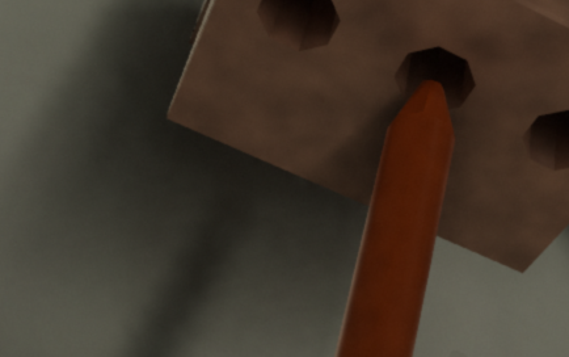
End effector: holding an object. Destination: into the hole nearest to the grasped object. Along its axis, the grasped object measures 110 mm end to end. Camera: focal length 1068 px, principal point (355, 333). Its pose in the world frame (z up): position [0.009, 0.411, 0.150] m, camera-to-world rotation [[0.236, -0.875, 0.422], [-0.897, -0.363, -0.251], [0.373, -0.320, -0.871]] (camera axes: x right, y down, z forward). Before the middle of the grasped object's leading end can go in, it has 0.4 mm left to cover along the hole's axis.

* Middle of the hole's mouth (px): (434, 80)
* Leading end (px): (431, 88)
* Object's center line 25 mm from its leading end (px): (386, 293)
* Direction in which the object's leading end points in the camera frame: [0.20, -0.88, 0.44]
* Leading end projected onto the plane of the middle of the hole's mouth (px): (431, 85)
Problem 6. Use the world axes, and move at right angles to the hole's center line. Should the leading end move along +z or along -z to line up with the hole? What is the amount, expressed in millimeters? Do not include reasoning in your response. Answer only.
+z, 0.7 mm
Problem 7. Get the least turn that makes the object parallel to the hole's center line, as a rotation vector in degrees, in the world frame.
[0, 12, -2]
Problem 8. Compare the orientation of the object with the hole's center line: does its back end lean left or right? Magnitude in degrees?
Left, 3°
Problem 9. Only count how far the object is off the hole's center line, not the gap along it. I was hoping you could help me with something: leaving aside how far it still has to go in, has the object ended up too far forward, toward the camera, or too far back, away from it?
back
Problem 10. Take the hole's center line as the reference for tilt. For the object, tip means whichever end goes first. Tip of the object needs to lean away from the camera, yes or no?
Yes
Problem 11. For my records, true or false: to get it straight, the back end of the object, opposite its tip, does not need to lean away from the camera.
True
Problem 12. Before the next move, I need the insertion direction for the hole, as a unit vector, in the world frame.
[0.97, 0.00, -0.24]
